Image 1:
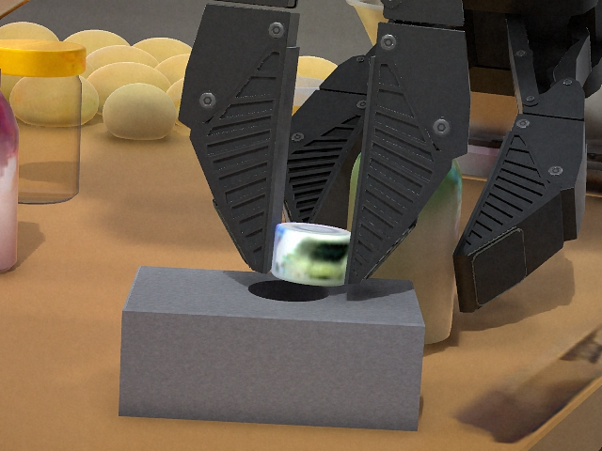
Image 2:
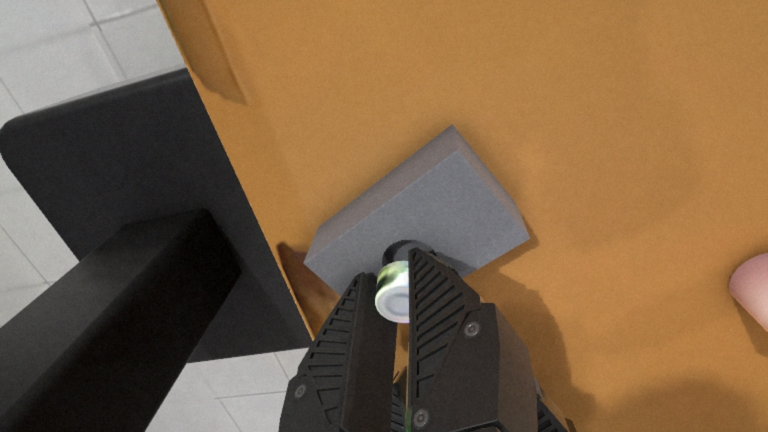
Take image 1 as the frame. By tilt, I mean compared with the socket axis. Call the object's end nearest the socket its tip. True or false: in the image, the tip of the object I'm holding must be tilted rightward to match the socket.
True
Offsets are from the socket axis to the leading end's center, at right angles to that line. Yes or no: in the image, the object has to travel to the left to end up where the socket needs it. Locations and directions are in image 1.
Yes
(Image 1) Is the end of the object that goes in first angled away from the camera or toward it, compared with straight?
toward
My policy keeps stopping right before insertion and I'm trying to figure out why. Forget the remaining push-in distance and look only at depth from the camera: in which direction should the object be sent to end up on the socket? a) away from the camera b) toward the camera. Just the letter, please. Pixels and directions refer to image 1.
b
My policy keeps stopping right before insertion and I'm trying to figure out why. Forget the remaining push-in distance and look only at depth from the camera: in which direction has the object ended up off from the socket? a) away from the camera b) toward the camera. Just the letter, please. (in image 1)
a
